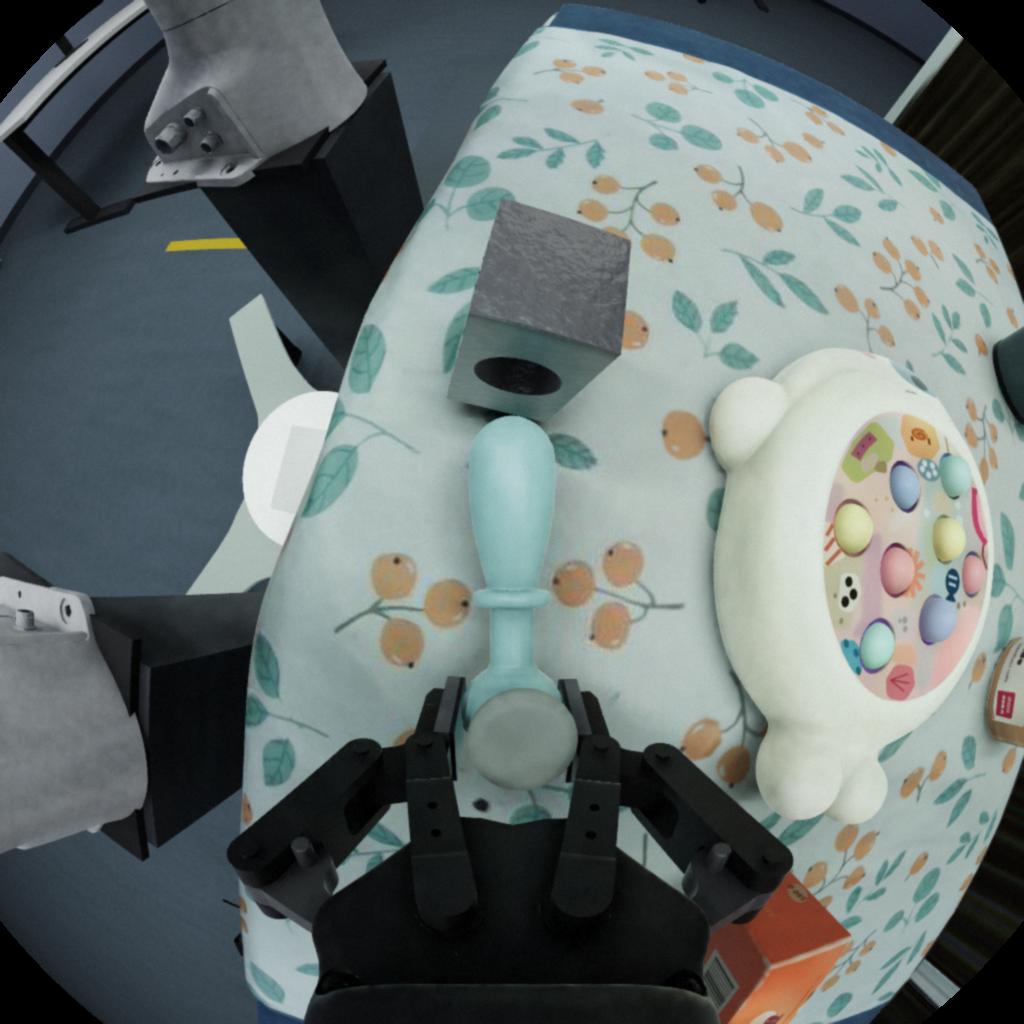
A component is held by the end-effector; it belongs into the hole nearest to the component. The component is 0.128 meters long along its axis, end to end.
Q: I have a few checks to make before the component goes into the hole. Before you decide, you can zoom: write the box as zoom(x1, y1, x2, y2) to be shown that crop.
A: zoom(80, 140, 620, 680)
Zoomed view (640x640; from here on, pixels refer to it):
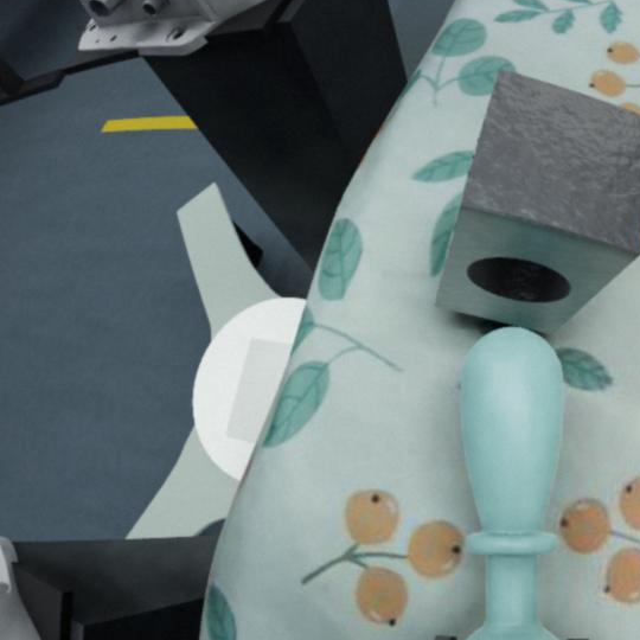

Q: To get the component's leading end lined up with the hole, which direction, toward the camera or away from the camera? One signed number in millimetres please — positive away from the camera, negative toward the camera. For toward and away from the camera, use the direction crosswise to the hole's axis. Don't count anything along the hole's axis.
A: -9

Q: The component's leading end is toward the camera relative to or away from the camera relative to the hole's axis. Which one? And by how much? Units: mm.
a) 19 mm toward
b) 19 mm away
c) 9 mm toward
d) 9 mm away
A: d

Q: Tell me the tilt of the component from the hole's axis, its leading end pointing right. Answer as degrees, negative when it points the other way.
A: -10

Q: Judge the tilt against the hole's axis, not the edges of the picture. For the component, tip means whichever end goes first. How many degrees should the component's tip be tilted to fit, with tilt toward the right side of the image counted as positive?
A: 10°

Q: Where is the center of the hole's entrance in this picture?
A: [518, 281]

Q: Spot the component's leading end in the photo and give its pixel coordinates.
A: [512, 329]

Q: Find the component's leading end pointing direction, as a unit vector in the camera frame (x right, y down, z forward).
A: [0.01, -0.99, 0.13]

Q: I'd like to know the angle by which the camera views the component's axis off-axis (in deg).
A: 71

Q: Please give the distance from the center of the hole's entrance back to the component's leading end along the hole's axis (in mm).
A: 13

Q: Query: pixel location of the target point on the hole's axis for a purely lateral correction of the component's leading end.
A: [511, 319]

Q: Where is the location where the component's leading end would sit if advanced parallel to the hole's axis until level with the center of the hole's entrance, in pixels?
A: [519, 292]
